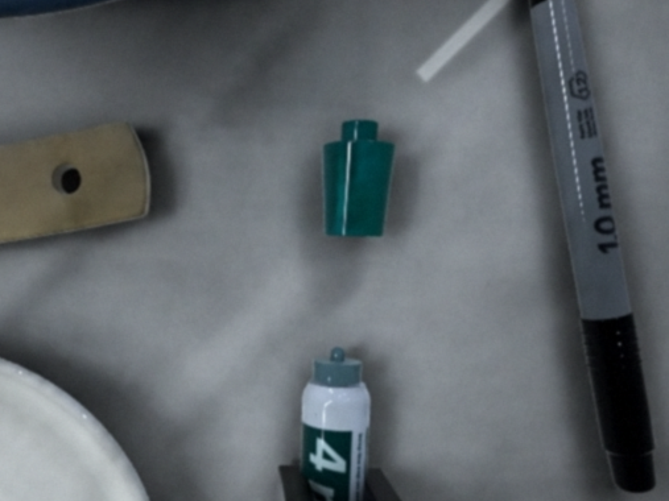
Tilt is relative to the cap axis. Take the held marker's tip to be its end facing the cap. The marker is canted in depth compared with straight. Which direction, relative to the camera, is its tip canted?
Away from the camera
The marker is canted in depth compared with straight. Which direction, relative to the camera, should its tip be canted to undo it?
Toward the camera
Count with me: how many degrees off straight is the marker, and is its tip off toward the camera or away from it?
3 degrees, away from the camera.
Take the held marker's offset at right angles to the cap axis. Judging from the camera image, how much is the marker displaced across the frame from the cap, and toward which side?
2.4 mm toward the left
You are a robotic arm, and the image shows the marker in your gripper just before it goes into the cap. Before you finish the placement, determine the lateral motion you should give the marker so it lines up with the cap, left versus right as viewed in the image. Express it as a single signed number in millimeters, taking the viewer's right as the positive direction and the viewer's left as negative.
+2.4 mm
